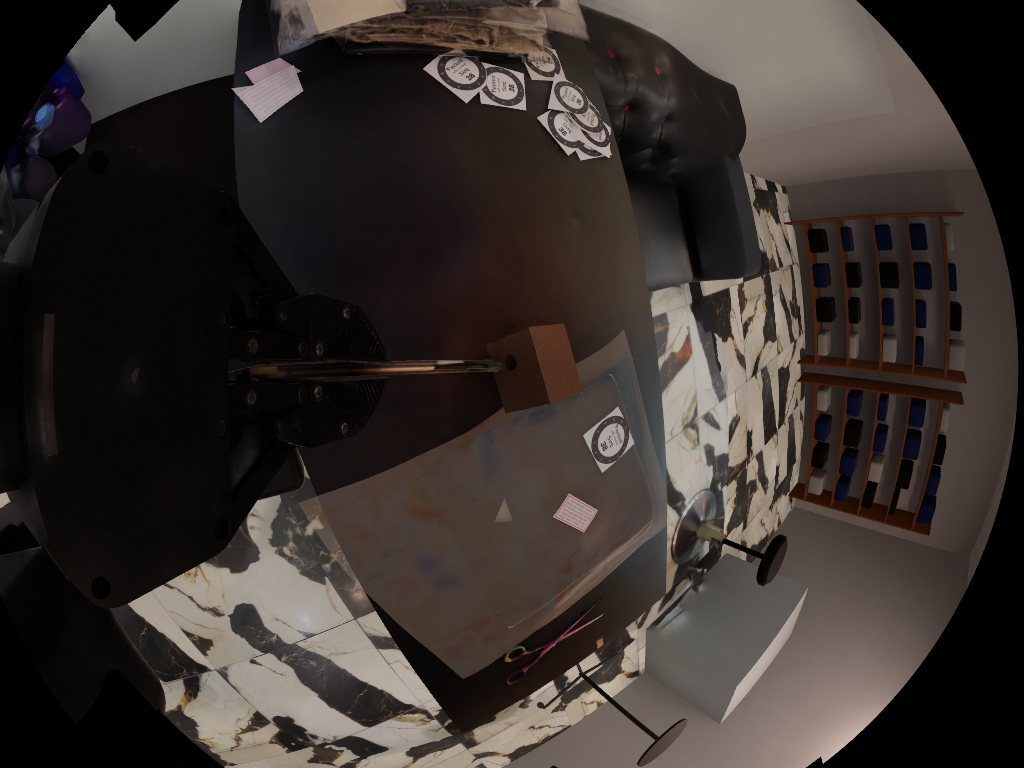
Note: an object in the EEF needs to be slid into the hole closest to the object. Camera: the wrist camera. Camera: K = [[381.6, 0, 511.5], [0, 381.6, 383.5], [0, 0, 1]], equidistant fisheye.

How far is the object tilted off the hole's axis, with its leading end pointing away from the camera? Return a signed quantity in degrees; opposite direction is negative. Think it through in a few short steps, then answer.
If it were straight, the object would be seen about 44° from end-on
It's seen about 51° from end-on
Its rear end leans 51 - 44 = 7° farther from the camera, so its leading end points closer to the camera
So: -7
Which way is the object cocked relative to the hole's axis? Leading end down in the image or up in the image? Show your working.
Leading end at (500, 365)
50 mm back along its center line: (435, 366)
If it were straight, that would be at (443, 378)
The difference has a component of 12.7 px up in the image
At about 1.67 px/mm, that's 12.7 / 1.67 = 7.6 mm
Its rear end leans asin(7.6 / 50) = 9° that way, so its leading end points down in the image
So: Down
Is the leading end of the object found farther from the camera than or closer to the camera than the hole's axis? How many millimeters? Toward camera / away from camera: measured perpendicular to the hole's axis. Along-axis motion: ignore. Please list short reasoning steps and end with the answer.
Leading end at (500, 365), hole at (510, 362)
Gap along the axis ≈ 8.4 mm
Pushed straight in, it lands at (508, 363)
Its miss has a component of 2.8 px farther from the camera
Scale that way ≈ 1.07 px/mm
Offset = 2.8 / 1.07 = 2.6 mm
So: Farther, 2.6 mm
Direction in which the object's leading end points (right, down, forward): [0.76, -0.05, 0.65]
